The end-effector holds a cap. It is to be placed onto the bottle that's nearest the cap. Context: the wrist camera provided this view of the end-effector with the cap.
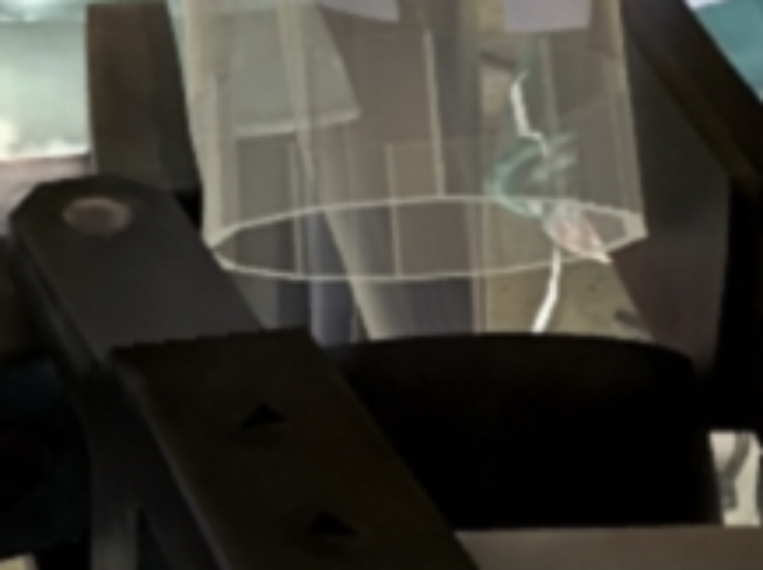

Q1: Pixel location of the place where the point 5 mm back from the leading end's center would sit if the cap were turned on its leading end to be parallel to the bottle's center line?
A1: (434, 453)
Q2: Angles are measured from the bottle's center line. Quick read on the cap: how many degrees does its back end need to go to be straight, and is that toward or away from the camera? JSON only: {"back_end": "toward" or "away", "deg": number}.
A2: {"back_end": "away", "deg": 4}
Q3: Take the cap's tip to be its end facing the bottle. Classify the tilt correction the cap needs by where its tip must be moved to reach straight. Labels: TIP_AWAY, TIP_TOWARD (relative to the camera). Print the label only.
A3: TIP_TOWARD
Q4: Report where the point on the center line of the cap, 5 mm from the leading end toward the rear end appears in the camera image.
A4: (435, 452)
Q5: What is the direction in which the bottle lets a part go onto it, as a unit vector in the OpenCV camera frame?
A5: [-0.02, -0.94, 0.34]
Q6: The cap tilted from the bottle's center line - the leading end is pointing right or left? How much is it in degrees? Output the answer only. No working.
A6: left, 1°
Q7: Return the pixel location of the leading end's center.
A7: (429, 387)
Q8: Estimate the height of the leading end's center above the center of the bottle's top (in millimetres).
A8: 10.8 mm
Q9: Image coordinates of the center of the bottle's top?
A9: (416, 242)
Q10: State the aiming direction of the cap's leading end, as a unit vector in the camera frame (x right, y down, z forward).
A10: [-0.03, -0.91, 0.41]
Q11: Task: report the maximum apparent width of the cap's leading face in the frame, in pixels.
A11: 524 px
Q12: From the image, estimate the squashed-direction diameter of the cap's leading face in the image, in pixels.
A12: 95 px
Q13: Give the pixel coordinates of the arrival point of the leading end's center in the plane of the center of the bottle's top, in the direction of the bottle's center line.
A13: (417, 250)
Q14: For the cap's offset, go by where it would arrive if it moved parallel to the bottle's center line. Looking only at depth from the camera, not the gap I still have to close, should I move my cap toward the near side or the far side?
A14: Toward the near side.
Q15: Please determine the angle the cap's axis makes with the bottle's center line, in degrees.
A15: 4°
